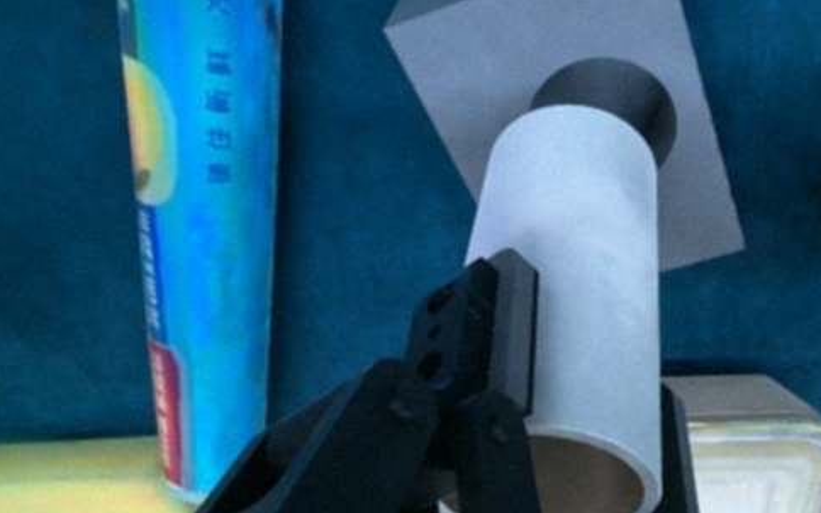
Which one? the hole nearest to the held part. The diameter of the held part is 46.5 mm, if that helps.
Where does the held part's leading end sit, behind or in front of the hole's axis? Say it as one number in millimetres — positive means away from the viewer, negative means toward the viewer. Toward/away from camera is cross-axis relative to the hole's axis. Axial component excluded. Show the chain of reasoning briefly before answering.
Leading end at (572, 176), hole at (602, 129)
Gap along the axis ≈ 32.8 mm
Pushed straight in, it lands at (573, 121)
Its miss has a component of 8.1 px toward the viewer
Scale that way ≈ 2.91 px/mm
Offset = 8.1 / 2.91 = 2.8 mm
Answer: -2.8

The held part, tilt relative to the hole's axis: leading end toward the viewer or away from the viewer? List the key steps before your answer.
Leading end at (572, 176)
50 mm back along its center line: (558, 310)
If it were straight, that would be at (570, 292)
The difference has a component of 18.7 px away from the viewer
At about 3.29 px/mm, that's 18.7 / 3.29 = 5.7 mm
Its tail end leans asin(5.7 / 50) = 7° that way, so its leading end points toward the viewer
Answer: toward

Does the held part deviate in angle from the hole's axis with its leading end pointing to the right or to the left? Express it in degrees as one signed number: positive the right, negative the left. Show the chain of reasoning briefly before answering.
Leading end at (572, 176)
50 mm back along its center line: (558, 310)
If it were straight, that would be at (570, 292)
The difference has a component of 12.5 px to the left
At about 4.35 px/mm, that's 12.5 / 4.35 = 2.9 mm
Its tail end leans asin(2.9 / 50) = 3° that way, so its leading end points to the right
Answer: 3
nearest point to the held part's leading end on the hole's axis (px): (604, 185)
